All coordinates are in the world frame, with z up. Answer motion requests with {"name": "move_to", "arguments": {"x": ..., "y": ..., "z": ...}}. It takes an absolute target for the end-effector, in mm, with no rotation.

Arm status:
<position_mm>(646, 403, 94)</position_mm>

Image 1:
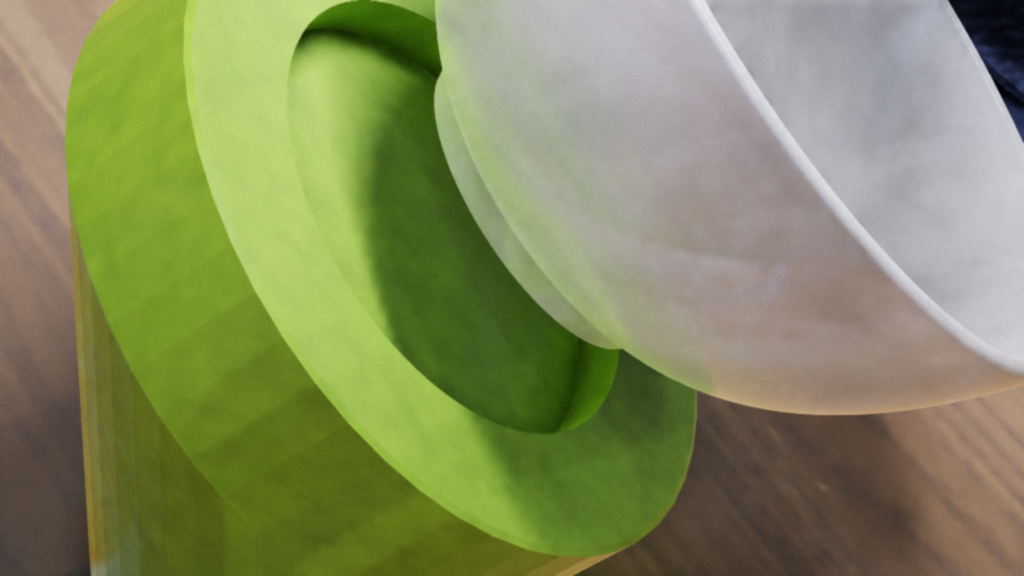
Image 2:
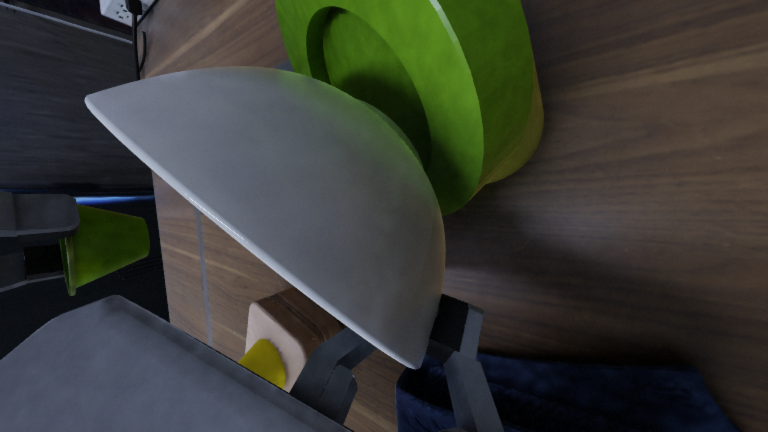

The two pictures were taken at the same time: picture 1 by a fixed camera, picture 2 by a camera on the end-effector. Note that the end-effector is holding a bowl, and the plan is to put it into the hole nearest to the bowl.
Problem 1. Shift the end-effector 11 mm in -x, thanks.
{"name": "move_to", "arguments": {"x": 635, "y": 403, "z": 94}}
